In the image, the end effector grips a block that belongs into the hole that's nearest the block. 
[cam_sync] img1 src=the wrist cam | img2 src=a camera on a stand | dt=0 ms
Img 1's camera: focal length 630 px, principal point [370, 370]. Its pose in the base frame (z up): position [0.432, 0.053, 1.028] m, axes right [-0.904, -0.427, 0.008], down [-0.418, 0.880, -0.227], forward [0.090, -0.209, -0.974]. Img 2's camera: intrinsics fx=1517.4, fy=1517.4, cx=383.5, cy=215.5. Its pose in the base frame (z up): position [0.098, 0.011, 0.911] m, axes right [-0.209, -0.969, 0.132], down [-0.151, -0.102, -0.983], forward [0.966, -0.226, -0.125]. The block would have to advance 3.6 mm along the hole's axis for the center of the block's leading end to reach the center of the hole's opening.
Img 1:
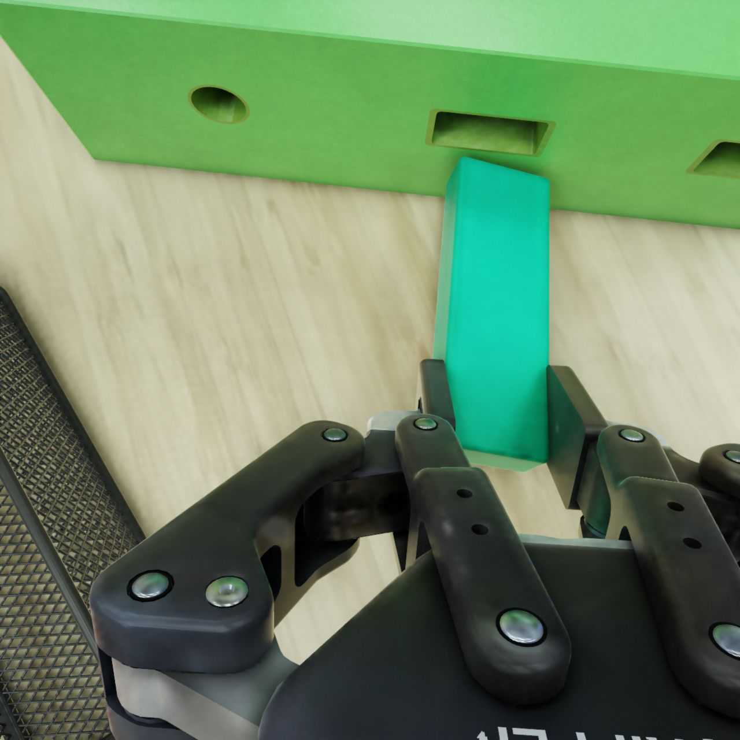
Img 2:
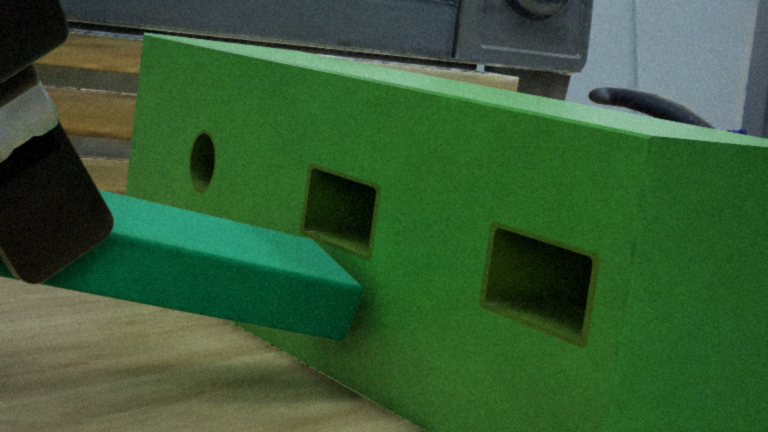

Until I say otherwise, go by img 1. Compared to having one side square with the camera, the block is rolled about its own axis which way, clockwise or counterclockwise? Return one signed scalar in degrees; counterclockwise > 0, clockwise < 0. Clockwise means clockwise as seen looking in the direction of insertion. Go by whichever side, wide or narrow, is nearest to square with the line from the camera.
-23
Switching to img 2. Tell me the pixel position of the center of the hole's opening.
[338, 210]
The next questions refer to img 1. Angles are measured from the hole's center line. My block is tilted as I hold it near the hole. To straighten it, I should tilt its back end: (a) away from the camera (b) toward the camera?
a
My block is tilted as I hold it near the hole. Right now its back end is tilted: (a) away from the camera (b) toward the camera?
b
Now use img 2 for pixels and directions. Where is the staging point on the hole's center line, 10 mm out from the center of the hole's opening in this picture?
[301, 208]
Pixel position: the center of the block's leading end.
[329, 289]
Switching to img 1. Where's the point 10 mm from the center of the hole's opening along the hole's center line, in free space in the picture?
[485, 164]
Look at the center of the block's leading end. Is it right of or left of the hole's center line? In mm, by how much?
4 mm right
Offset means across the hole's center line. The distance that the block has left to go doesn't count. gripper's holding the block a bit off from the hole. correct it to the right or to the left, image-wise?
to the left
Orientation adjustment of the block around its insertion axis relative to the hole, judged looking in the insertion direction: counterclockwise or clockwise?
counterclockwise
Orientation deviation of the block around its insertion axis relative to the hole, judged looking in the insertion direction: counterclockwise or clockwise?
clockwise
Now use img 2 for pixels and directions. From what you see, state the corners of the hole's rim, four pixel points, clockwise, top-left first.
[311, 167], [376, 188], [367, 256], [303, 231]
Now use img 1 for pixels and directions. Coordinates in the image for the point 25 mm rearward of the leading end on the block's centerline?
[494, 246]
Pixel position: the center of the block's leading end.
[497, 179]
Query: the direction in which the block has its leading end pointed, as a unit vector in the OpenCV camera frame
[0.11, -0.92, 0.38]
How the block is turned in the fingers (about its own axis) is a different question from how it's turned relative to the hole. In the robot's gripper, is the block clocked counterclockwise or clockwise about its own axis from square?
Clockwise
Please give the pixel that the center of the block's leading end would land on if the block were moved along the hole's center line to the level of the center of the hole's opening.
[498, 169]
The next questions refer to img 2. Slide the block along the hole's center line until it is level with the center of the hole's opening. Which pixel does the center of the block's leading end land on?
[342, 290]
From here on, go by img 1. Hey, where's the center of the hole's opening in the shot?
[487, 133]
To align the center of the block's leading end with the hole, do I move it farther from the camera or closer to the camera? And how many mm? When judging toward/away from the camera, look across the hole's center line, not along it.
19 mm closer
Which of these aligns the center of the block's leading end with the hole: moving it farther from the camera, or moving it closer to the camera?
Closer
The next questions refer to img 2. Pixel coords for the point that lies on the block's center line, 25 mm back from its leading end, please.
[235, 269]
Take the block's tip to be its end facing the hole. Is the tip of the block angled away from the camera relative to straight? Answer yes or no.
yes
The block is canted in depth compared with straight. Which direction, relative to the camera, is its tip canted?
Away from the camera
